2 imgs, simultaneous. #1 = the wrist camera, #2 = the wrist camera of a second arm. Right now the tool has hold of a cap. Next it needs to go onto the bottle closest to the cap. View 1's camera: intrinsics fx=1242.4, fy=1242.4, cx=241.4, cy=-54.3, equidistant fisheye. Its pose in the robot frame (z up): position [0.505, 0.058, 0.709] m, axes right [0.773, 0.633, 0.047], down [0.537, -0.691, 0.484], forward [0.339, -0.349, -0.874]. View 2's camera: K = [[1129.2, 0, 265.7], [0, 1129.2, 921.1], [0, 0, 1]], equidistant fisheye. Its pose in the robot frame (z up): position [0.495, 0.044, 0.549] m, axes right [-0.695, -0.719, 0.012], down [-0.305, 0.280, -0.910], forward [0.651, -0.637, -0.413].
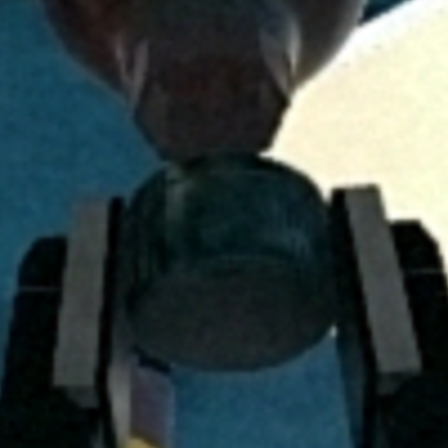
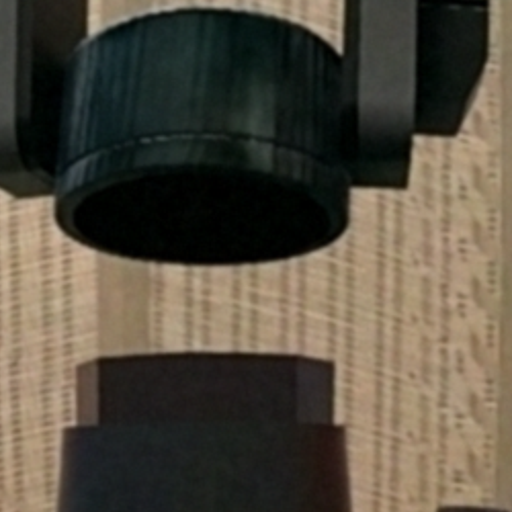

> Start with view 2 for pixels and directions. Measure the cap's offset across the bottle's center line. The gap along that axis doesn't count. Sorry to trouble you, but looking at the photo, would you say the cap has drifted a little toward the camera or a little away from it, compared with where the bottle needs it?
away

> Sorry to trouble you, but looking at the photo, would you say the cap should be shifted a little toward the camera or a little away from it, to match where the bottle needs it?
toward

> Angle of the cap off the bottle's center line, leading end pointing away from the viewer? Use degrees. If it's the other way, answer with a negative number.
-10

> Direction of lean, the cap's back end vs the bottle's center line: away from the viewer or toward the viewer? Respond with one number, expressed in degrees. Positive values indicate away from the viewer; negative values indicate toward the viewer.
10

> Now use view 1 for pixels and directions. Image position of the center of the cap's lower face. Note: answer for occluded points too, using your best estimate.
(226, 217)

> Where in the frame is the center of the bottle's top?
(209, 112)

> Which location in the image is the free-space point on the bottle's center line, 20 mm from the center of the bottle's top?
(213, 196)

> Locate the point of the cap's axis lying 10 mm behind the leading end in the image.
(230, 272)

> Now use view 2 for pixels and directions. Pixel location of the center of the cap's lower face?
(201, 222)

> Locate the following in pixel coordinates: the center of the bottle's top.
(205, 360)

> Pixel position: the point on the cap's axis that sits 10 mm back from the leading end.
(204, 138)

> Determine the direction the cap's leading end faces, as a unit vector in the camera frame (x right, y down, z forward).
[-0.02, 0.97, 0.24]

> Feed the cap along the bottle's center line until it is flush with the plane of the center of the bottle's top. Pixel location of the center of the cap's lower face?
(200, 365)

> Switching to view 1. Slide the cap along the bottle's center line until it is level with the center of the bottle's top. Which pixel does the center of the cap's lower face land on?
(223, 153)
